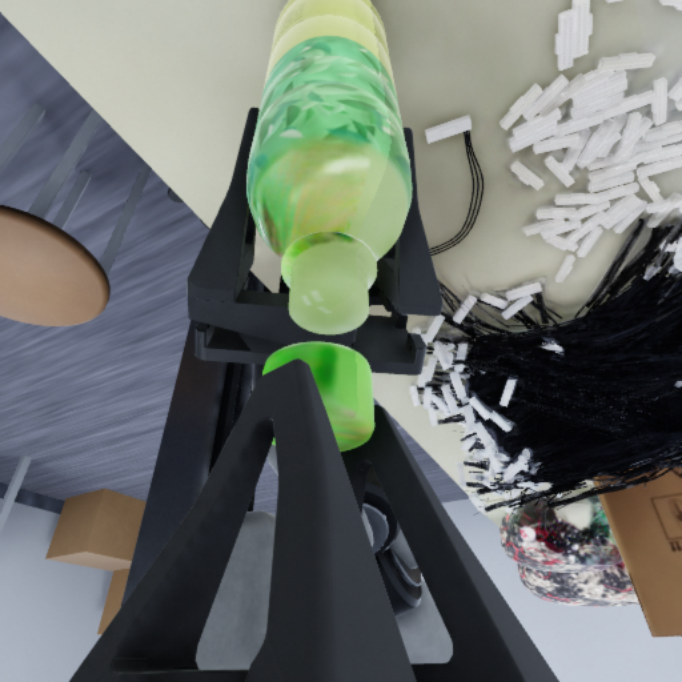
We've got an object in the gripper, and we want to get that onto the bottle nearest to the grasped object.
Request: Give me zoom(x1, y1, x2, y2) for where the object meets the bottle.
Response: zoom(210, 250, 420, 460)
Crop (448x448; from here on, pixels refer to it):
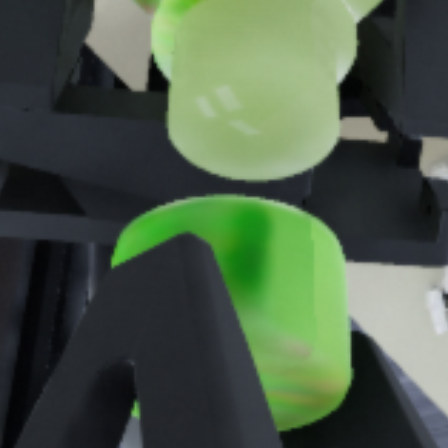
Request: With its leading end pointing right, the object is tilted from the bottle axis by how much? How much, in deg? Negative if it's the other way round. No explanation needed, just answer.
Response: 0
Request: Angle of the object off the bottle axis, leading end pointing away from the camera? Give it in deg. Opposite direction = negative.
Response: -2
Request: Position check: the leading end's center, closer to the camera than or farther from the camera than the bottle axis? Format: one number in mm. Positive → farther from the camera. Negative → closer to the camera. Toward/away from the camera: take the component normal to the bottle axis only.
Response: 3.0
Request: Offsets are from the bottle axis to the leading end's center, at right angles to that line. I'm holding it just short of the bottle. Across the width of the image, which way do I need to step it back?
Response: To the right.
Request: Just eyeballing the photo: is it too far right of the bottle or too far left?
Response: It's too far left.
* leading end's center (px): [229, 259]
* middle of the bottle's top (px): [253, 129]
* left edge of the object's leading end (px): [113, 257]
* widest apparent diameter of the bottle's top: 173 px
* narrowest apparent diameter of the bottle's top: 112 px
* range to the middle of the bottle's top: 13.6 cm
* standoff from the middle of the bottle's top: 19.7 mm
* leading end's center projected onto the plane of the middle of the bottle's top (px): [232, 142]
